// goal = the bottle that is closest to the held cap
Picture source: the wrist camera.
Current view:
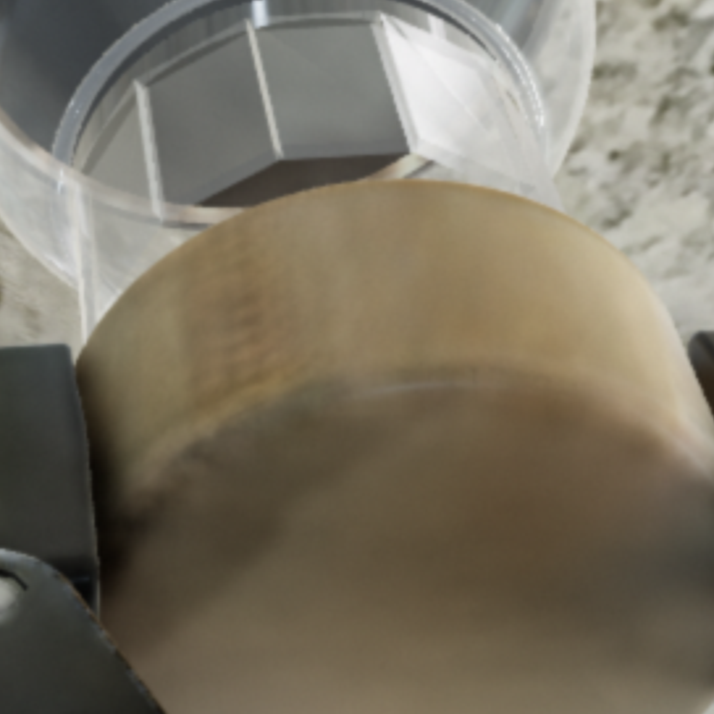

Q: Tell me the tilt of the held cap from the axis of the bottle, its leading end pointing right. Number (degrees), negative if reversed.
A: 1
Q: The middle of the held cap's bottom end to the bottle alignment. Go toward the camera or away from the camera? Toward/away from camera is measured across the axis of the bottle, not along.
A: away
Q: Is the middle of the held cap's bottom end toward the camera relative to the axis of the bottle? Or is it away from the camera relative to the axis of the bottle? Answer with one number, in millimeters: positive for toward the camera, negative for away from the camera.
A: 2
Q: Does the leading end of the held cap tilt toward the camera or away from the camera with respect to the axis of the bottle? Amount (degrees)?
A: away, 1 deg
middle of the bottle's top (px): (335, 347)
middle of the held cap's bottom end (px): (368, 429)
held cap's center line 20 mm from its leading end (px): (409, 613)
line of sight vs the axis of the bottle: 42 deg
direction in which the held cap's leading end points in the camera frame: [-0.03, -0.59, 0.81]
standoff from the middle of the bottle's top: 13 mm
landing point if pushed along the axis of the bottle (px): (343, 326)
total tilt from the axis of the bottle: 2 deg
